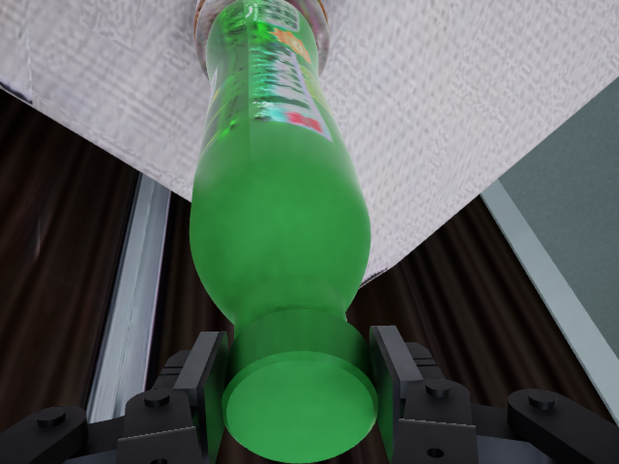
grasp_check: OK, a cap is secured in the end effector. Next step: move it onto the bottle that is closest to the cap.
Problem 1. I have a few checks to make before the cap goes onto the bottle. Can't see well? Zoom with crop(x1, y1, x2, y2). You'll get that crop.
crop(170, 230, 400, 460)
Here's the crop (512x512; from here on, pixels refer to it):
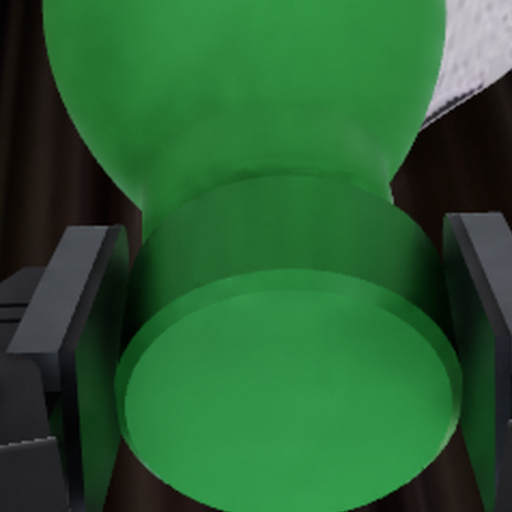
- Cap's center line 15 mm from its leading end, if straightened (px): [299, 406]

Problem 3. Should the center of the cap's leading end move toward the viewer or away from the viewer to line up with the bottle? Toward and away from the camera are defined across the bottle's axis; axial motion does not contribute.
Away
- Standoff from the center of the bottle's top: 8 mm
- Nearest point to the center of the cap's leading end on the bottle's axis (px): [278, 312]
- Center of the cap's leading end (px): [287, 302]
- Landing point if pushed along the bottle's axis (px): [281, 251]
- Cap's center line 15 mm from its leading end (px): [288, 394]
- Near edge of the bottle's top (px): [263, 172]
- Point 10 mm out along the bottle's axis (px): [279, 323]
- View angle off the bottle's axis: 50°
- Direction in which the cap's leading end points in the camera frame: [-0.03, -0.51, 0.86]
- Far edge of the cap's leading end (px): [297, 413]

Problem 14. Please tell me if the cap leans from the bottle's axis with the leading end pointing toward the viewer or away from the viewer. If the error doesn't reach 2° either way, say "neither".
Away
